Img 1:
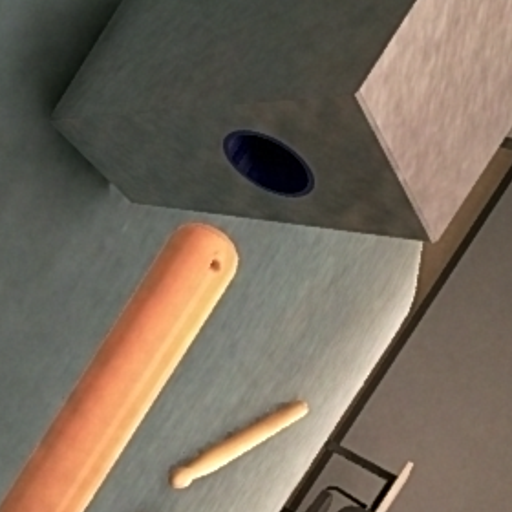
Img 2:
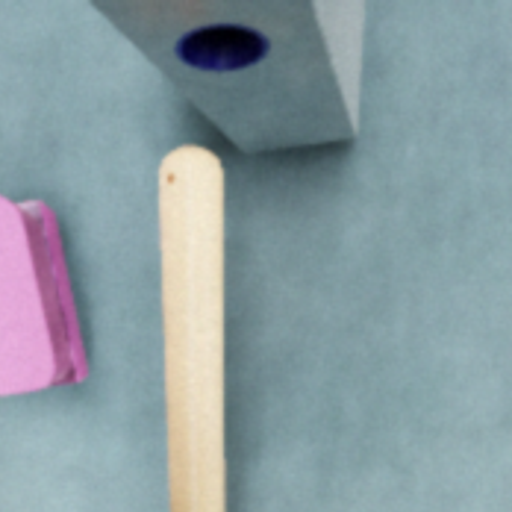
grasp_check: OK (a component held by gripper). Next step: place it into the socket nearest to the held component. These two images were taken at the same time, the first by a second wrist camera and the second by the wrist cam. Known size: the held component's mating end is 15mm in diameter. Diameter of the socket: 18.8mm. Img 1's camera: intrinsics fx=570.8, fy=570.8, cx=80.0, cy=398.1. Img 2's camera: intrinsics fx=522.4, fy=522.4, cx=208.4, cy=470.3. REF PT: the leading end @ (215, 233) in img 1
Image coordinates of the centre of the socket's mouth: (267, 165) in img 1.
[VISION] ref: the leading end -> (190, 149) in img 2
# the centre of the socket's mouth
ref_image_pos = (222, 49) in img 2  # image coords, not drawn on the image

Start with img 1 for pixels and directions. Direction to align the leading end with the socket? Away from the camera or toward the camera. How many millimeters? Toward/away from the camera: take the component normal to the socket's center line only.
7.9 mm away
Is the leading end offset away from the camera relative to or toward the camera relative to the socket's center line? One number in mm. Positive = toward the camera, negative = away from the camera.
7.9
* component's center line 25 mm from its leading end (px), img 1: (148, 339)
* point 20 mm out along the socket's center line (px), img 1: (216, 245)
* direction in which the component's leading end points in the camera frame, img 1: [0.53, -0.84, -0.02]
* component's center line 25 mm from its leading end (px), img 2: (192, 264)
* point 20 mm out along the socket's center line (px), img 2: (223, 149)
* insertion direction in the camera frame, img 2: [-0.01, -0.96, -0.27]
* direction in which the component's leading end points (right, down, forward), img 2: [-0.01, -0.96, -0.27]
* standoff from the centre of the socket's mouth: 20.6 mm
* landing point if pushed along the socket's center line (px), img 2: (188, 44)
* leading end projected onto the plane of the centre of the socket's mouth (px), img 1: (271, 145)
